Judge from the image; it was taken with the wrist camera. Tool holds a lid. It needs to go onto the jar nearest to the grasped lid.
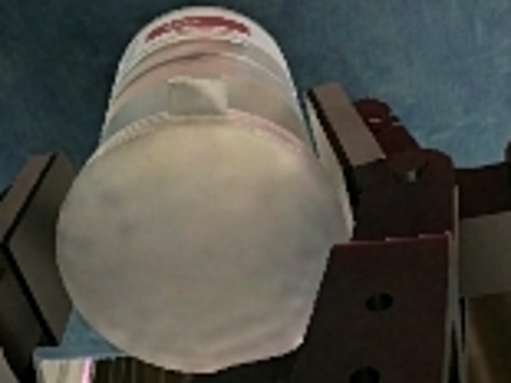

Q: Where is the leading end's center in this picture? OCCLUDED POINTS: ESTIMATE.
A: (204, 236)

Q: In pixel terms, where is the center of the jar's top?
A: (205, 170)

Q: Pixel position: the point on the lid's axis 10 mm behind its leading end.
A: (202, 262)

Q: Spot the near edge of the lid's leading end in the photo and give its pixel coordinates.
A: (202, 105)

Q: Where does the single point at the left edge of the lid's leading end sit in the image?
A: (68, 232)

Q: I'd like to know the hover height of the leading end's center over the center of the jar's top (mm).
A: 23.9

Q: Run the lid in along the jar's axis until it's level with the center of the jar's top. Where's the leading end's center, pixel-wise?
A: (203, 167)

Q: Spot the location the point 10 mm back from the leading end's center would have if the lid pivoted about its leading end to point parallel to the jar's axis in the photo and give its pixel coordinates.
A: (205, 272)

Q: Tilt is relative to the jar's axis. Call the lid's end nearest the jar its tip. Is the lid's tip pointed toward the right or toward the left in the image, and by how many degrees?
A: Toward the right, 2.7°

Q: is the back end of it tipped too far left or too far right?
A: left

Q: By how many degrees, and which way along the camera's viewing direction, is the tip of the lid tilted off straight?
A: 13.8° away from the camera

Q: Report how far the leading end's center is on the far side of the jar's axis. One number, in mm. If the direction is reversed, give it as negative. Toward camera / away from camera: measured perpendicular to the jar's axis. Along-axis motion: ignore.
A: -0.9

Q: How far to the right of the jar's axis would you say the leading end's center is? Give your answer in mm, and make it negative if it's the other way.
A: -0.5
